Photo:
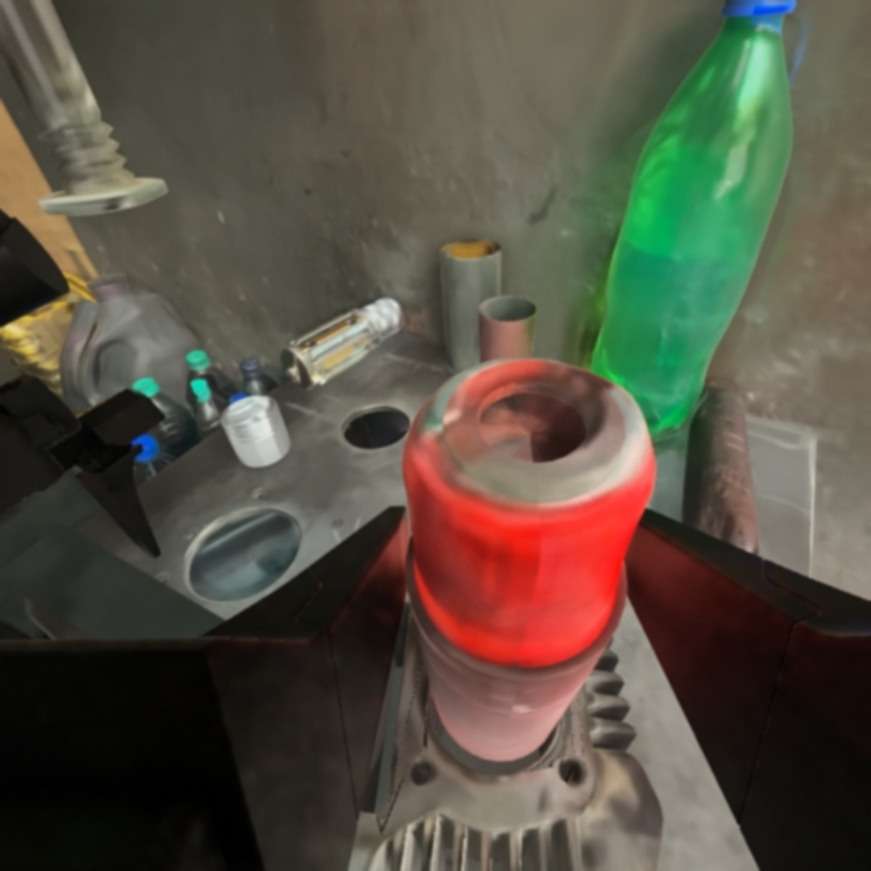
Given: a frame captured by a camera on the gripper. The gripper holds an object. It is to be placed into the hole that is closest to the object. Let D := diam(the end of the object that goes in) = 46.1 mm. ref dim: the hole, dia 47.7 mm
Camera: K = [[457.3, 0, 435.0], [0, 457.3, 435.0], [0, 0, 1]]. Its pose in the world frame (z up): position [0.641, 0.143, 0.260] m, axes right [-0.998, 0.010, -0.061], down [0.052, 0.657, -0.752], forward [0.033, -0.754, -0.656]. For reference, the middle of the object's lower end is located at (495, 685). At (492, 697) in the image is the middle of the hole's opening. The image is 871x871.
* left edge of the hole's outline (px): (429, 687)
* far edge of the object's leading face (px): (499, 622)
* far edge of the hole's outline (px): (496, 634)
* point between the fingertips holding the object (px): (499, 524)
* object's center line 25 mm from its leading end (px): (498, 663)
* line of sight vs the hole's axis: 19 deg
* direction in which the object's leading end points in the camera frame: [0.06, 0.68, 0.73]
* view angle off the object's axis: 15 deg
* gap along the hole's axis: 6.2 mm
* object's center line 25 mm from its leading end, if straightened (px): (497, 655)
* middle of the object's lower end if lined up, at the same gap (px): (492, 691)
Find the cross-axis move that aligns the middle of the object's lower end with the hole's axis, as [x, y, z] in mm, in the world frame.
[1.2, 1.9, 0.0]
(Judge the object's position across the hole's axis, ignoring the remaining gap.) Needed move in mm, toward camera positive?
2.1 mm
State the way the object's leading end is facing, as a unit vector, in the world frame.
[0.00, -0.10, -0.99]
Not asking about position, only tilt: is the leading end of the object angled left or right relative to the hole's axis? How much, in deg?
1 deg left
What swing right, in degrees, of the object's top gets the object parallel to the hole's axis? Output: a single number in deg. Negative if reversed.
-1
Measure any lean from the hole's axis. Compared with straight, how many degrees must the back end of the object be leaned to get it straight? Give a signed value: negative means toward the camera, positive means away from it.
+6°
